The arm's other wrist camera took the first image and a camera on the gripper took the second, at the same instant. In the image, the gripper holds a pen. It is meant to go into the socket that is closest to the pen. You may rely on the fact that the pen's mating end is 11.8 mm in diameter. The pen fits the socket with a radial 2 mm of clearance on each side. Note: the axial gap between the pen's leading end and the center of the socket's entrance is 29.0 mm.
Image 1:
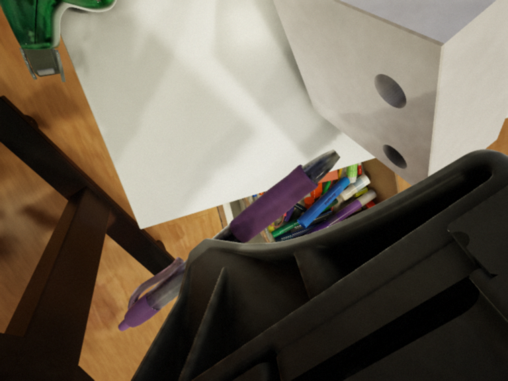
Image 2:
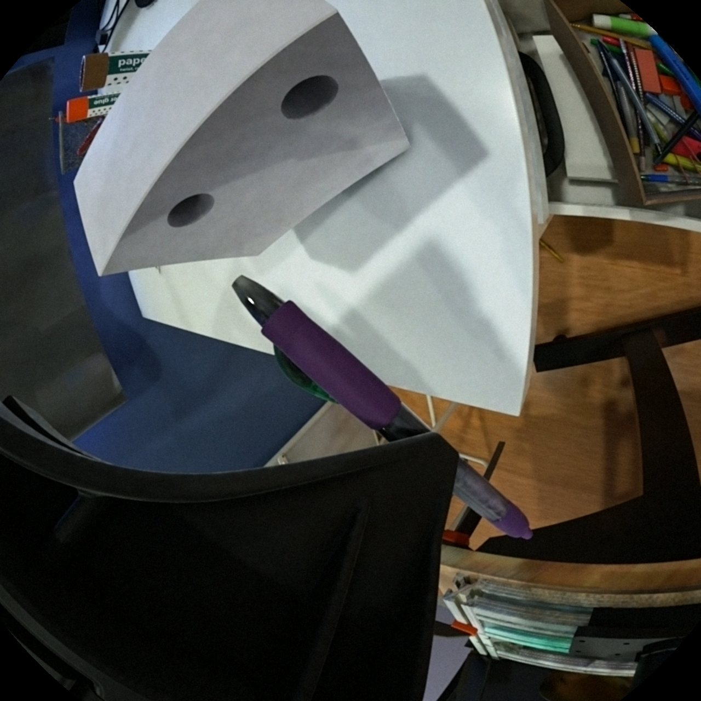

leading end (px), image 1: [337, 152]
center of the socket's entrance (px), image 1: [389, 91]
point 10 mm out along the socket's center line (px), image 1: [369, 108]
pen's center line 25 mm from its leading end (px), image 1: [288, 192]
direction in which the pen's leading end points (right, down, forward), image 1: [0.72, -0.61, -0.32]
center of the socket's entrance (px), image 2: [191, 211]
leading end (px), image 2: [237, 280]
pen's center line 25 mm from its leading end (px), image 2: [306, 344]
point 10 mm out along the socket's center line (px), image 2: [203, 236]
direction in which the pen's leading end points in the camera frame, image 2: [-0.73, -0.67, -0.15]
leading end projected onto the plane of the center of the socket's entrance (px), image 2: [195, 198]
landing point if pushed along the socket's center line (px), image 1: [395, 104]
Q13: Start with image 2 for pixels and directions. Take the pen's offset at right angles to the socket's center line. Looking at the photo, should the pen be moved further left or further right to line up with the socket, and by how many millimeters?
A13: Further left, 3 mm
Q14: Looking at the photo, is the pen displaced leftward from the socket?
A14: No
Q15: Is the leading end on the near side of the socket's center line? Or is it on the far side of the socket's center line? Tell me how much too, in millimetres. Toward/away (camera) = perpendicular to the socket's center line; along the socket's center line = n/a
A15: 5 mm to the near side
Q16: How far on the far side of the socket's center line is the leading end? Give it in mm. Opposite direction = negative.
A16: -5
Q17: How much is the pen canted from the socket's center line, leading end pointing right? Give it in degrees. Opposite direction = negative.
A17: -17
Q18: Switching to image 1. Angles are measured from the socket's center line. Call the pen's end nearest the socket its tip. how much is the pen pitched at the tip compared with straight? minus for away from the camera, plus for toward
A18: +17°
